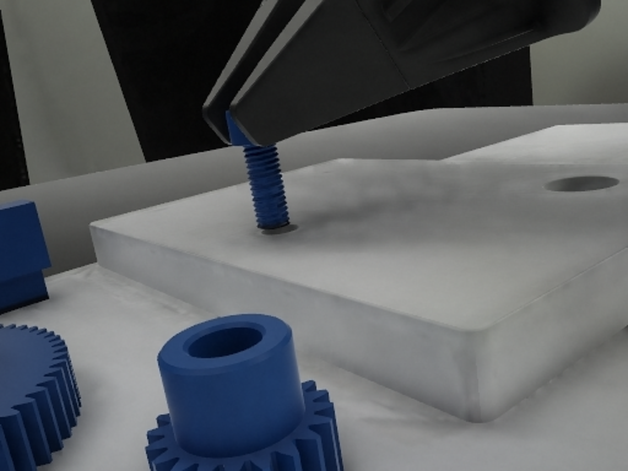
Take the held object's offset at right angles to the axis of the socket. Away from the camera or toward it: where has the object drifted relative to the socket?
Toward it

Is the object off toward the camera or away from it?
toward

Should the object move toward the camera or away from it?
away

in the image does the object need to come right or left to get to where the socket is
right

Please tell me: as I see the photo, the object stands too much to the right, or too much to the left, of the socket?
Too much to the left
